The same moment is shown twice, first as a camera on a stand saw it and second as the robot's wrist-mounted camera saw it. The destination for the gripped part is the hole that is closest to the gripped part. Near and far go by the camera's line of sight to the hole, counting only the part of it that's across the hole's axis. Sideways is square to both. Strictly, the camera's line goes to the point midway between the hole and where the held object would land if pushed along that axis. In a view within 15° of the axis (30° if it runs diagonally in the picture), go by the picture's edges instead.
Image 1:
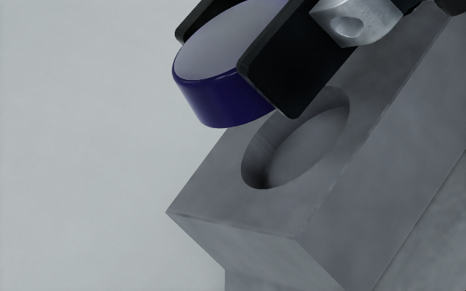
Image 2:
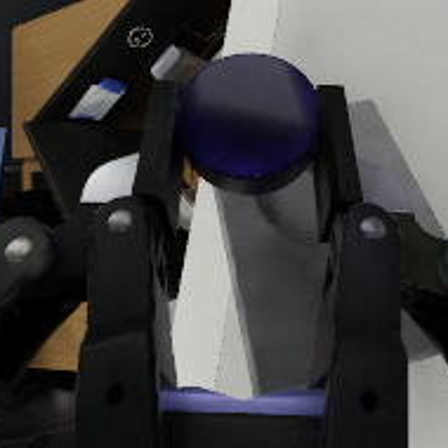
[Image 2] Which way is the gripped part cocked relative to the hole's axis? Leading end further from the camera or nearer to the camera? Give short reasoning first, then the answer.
If it were straight, the gripped part would be seen about 35° from end-on
It's seen about 25° from end-on
Its rear end leans 35 - 25 = 10° nearer to the camera, so its leading end points further from the camera
Final answer: Further

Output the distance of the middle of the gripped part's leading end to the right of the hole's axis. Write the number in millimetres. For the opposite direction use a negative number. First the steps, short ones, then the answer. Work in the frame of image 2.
Leading end at (249, 132), hole at (310, 186)
Gap along the axis ≈ 33.2 mm
Pushed straight in, it lands at (245, 183)
Its miss has a component of 64.3 px to the left
Scale that way ≈ 2.72 px/mm
Offset = 64.3 / 2.72 = 23.6 mm
Final answer: -23.6

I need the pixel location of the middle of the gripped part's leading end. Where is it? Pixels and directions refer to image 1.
(258, 82)

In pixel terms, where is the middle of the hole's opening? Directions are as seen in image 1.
(294, 137)

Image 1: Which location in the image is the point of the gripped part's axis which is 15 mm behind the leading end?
(232, 40)

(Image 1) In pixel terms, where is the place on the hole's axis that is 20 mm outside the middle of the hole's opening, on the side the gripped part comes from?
(254, 94)

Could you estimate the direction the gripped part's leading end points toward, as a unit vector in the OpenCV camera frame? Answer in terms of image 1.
[0.49, 0.74, 0.45]

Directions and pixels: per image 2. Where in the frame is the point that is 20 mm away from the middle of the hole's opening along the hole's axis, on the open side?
(319, 158)

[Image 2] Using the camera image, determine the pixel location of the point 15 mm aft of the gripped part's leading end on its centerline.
(249, 109)

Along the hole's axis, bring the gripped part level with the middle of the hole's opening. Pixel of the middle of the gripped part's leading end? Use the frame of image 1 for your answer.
(328, 157)
